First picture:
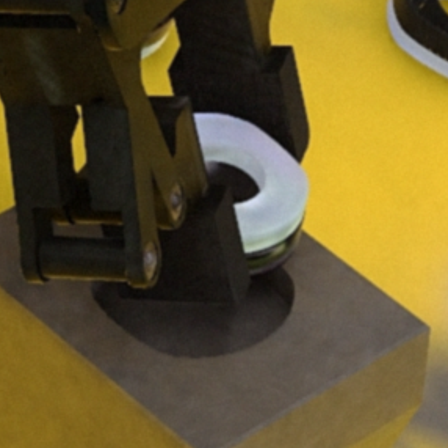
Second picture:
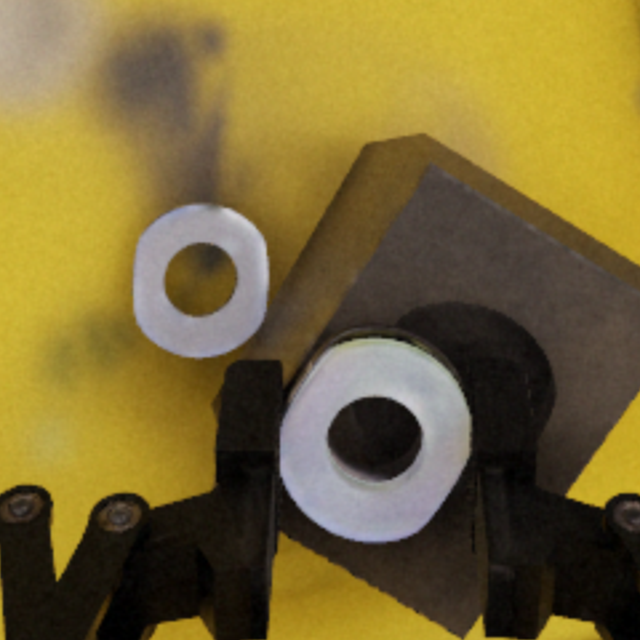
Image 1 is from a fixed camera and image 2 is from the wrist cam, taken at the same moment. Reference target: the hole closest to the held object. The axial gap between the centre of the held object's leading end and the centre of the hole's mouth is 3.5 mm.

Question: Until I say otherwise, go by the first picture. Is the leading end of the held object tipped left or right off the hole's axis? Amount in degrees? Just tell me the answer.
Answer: 7° left
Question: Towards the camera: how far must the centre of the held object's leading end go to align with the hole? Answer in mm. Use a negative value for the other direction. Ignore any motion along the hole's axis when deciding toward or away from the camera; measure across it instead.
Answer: 11.4
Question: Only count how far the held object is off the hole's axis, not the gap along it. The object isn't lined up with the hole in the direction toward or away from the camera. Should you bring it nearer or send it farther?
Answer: Nearer
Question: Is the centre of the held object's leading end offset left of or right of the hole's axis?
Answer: Right
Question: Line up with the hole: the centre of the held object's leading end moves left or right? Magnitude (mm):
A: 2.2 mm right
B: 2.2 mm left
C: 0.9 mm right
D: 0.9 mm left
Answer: B
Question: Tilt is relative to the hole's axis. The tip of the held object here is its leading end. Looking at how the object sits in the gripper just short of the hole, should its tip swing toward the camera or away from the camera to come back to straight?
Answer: Its tip should swing 2° toward the camera.
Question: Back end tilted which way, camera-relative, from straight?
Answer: Toward the camera.
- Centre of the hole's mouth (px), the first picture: (192, 287)
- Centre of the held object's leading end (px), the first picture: (210, 220)
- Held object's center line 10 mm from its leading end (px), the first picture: (220, 172)
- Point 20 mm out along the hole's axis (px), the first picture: (197, 185)
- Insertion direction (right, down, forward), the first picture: [-0.09, 0.74, 0.67]
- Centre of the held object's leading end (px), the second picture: (373, 417)
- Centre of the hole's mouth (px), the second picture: (452, 401)
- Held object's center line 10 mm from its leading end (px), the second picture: (375, 445)
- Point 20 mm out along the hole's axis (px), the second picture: (463, 474)
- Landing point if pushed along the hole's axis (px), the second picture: (373, 405)
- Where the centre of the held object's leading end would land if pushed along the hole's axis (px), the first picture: (209, 238)
